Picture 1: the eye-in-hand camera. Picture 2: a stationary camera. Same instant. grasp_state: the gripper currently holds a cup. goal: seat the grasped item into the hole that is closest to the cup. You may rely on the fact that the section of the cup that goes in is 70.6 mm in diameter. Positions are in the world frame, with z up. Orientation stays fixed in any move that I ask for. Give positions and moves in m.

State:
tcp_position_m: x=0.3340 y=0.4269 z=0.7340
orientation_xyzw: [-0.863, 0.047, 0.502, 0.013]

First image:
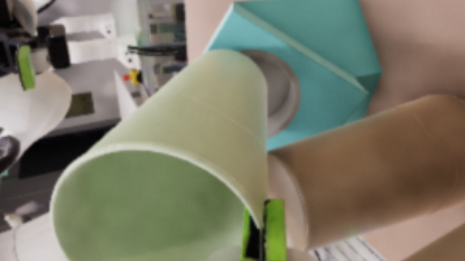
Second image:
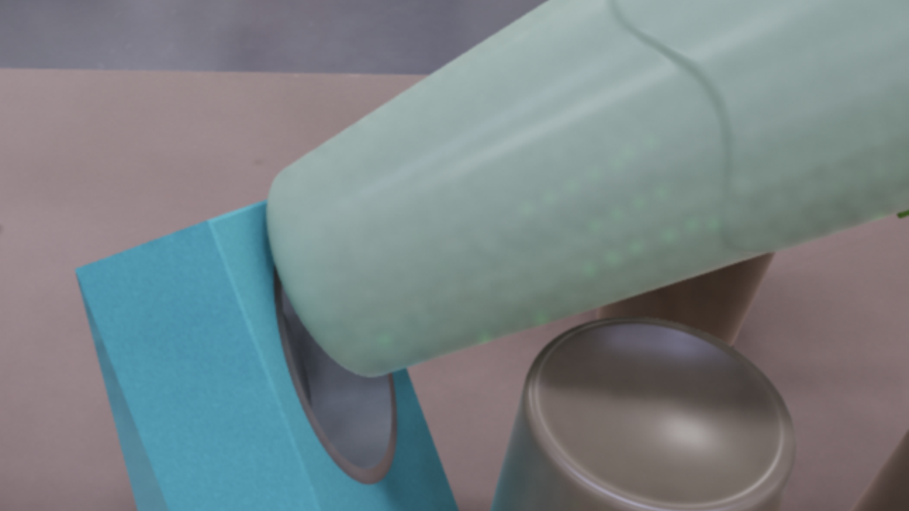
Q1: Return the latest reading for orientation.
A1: [-0.863, 0.047, 0.502, 0.013]
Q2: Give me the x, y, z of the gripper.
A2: x=0.3340 y=0.4269 z=0.7340
